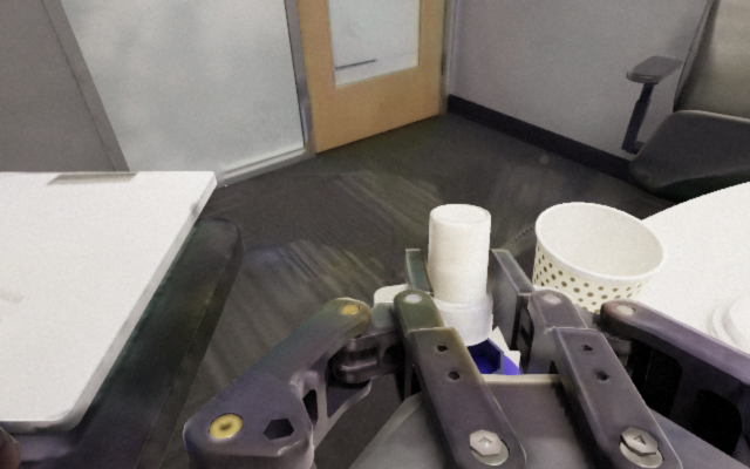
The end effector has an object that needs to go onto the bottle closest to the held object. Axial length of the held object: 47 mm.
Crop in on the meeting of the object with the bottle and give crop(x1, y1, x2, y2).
crop(340, 150, 590, 400)
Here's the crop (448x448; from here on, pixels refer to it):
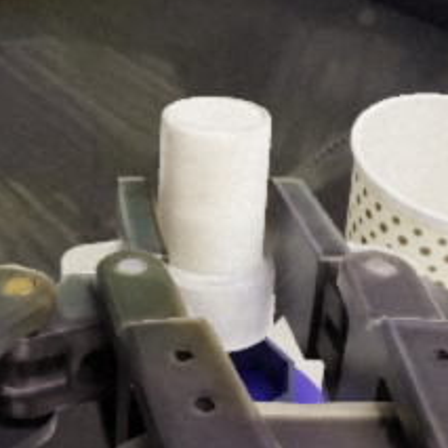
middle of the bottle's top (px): [246, 370]
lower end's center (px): [205, 313]
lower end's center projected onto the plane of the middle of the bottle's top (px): [200, 359]
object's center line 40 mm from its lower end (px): [214, 145]
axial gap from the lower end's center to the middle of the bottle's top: 16 mm
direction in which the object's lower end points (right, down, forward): [0.02, 0.92, 0.38]
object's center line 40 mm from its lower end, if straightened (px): [222, 170]

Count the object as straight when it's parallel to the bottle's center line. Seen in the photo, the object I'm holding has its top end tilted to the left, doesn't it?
Yes

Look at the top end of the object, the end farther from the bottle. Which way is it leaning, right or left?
Left

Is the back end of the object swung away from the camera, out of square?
Yes

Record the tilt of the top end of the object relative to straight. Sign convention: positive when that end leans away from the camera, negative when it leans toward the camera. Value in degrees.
13°
